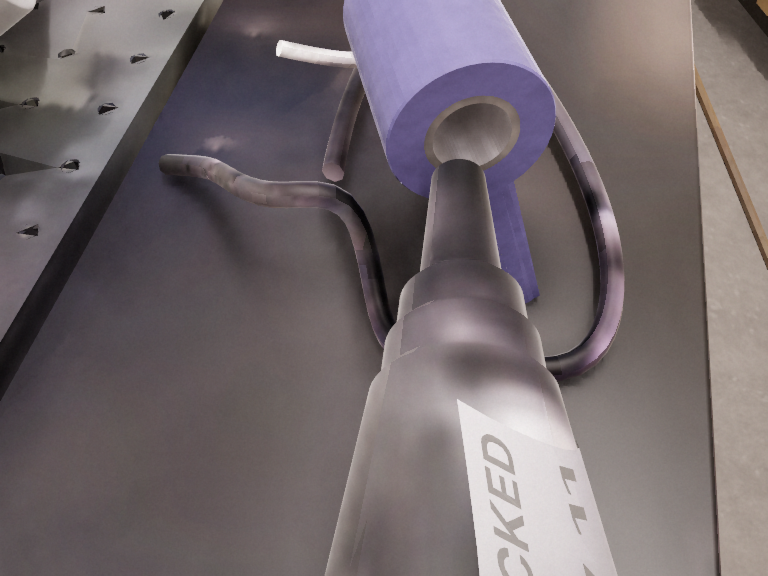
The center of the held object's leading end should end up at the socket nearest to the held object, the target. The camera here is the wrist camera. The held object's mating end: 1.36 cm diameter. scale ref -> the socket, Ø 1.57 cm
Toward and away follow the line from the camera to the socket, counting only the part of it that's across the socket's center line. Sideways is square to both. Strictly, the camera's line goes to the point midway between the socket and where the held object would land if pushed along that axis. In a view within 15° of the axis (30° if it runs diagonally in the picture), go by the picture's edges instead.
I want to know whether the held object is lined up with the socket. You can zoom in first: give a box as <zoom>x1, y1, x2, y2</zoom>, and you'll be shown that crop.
<zoom>200, 20, 570, 390</zoom>
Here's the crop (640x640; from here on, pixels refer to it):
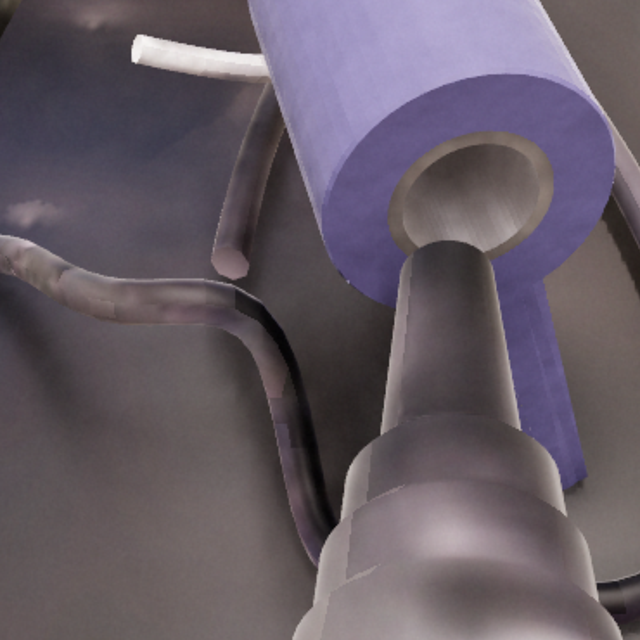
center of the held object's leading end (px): [446, 275]
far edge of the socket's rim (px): [489, 249]
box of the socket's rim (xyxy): [402, 143, 539, 257]
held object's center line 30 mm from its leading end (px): [452, 493]
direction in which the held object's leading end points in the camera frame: [0.04, -0.77, 0.64]
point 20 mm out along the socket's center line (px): [526, 327]
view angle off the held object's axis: 42 degrees
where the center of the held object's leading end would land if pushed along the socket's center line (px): [426, 223]
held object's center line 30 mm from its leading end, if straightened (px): [532, 488]
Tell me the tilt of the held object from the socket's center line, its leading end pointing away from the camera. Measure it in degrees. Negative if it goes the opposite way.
6
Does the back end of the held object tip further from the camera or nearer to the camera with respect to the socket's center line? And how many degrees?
nearer, 6 degrees
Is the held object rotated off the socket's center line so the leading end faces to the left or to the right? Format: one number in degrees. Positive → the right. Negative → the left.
13
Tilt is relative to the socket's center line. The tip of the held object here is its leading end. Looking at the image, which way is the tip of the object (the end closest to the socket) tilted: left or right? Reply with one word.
right
